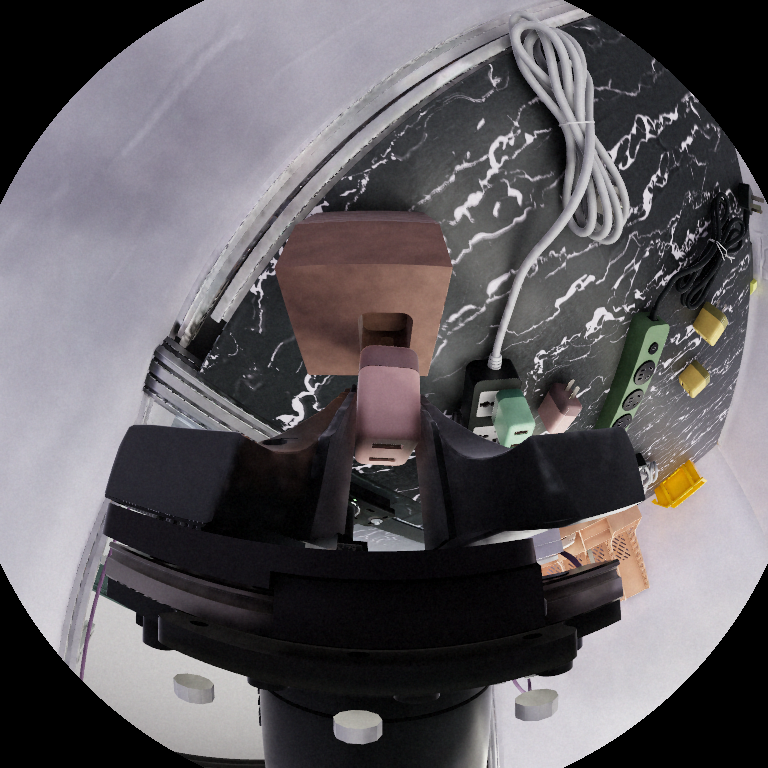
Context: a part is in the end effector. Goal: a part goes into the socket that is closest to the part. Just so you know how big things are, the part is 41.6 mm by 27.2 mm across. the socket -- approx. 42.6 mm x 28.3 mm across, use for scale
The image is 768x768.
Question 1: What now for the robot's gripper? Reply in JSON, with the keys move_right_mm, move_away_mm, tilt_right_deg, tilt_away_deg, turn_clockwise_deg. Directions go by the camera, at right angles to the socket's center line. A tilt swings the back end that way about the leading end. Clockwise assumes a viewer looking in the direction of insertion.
{"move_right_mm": -0.5, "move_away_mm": -0.3, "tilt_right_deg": 0, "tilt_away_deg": 0, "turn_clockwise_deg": -6}
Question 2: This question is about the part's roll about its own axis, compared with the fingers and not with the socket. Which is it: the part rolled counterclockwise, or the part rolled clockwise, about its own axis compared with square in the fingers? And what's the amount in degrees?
Clockwise, 8 degrees
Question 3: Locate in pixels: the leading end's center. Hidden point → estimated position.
(385, 345)
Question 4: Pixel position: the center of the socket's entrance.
(384, 340)
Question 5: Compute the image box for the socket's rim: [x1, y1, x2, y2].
[357, 312, 414, 363]
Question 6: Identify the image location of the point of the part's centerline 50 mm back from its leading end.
(384, 430)
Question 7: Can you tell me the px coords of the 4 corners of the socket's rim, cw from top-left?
(357, 312), (414, 313), (407, 363), (361, 363)
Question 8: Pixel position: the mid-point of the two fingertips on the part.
(385, 392)
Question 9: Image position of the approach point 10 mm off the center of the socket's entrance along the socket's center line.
(384, 354)
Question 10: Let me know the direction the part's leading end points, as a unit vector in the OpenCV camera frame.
[0.01, -0.84, 0.54]
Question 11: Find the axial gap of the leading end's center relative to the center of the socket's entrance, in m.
0.0032 m
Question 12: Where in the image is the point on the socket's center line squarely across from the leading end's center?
(384, 345)
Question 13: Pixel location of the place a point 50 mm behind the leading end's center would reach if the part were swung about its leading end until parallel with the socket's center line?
(385, 431)
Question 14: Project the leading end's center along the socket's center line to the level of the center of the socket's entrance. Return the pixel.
(385, 340)
